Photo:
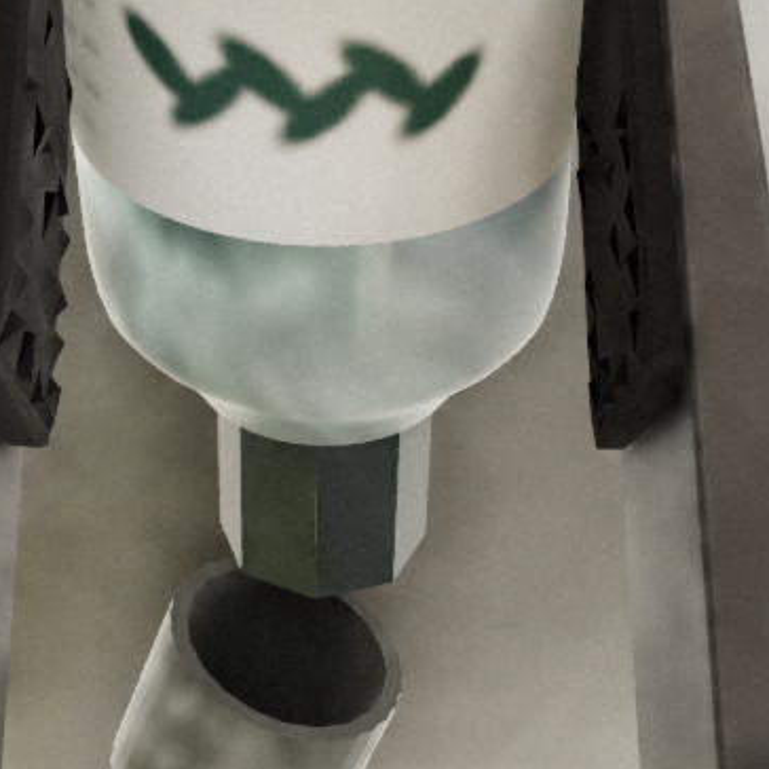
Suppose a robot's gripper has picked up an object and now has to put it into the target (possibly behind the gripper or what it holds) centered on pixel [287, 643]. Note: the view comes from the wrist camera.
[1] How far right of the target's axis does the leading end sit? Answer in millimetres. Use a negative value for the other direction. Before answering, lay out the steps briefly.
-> Leading end at (322, 528), target at (287, 643)
Gap along the axis ≈ 14.9 mm
Pushed straight in, it lands at (272, 636)
Its miss has a component of 16.2 px left
Scale that way ≈ 10.03 px/mm
Offset = 16.2 / 10.03 = 1.6 mm
=> -1.6

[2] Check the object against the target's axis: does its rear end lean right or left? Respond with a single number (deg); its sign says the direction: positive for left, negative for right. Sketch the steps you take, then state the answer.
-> Leading end at (322, 528)
50 mm back along its center line: (322, 56)
If it were straight, that would be at (525, 83)
The difference has a component of 193.3 px left
At about 12.2 px/mm, that's 193.3 / 12.2 = 15.8 mm
Its rear end leans asin(15.8 / 50) = 18° that way, so its leading end points right
=> 18

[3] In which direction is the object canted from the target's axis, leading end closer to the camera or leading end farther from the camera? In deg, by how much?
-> 6° farther

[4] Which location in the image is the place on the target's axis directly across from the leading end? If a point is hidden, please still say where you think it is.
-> (337, 535)
